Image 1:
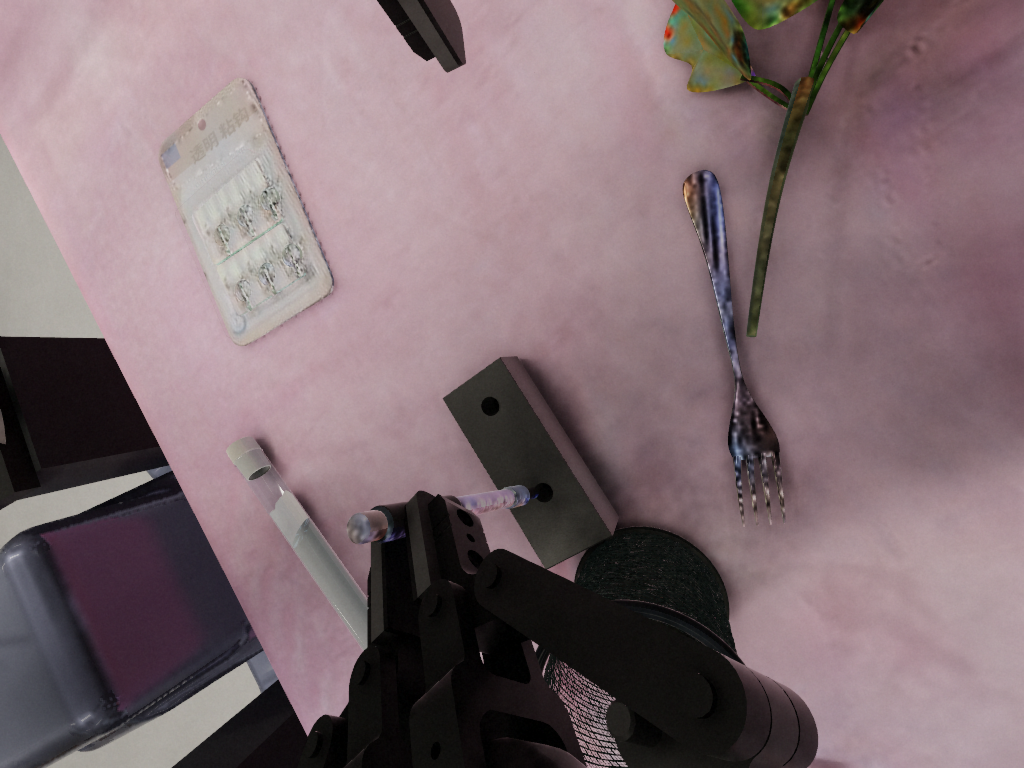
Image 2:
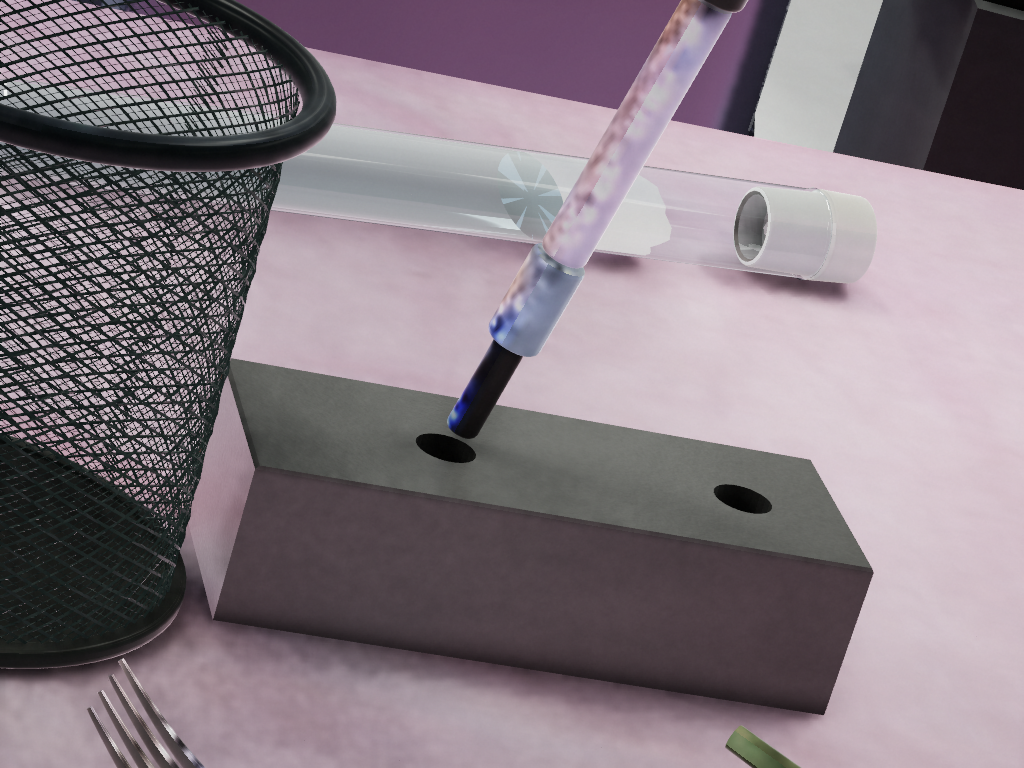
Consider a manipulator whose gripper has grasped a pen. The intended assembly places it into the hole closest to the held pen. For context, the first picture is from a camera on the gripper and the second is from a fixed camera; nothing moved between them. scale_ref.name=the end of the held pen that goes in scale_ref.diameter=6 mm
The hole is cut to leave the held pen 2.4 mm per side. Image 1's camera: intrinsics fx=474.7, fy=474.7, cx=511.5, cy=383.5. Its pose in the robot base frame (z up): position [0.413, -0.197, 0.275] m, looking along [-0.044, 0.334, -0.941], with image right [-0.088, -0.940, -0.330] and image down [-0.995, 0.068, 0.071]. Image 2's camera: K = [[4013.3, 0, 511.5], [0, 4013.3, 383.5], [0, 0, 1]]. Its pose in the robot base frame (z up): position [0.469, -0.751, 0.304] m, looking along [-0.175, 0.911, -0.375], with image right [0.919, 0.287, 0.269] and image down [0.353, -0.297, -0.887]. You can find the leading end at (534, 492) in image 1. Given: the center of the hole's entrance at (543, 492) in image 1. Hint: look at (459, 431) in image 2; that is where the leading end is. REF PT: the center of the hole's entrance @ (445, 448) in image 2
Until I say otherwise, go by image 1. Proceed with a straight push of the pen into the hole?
No. Swing the pen's back end 4° right and 12° down in the image, pivoting on its leading end. Move the pen 4.6 mm right. Then guide it straight in.
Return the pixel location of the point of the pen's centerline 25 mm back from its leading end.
(516, 496)
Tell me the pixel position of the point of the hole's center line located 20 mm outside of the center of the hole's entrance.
(532, 504)
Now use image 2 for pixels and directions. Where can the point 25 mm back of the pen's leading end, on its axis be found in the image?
(527, 315)
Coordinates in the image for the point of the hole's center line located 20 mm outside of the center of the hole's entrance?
(476, 345)
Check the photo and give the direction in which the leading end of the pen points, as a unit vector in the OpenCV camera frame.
[-0.47, 0.81, 0.36]
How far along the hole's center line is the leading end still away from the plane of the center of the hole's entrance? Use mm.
1.9 mm
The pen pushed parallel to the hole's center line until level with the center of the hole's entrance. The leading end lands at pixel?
(456, 441)
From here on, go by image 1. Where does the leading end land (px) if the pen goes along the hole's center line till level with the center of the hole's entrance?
(535, 491)
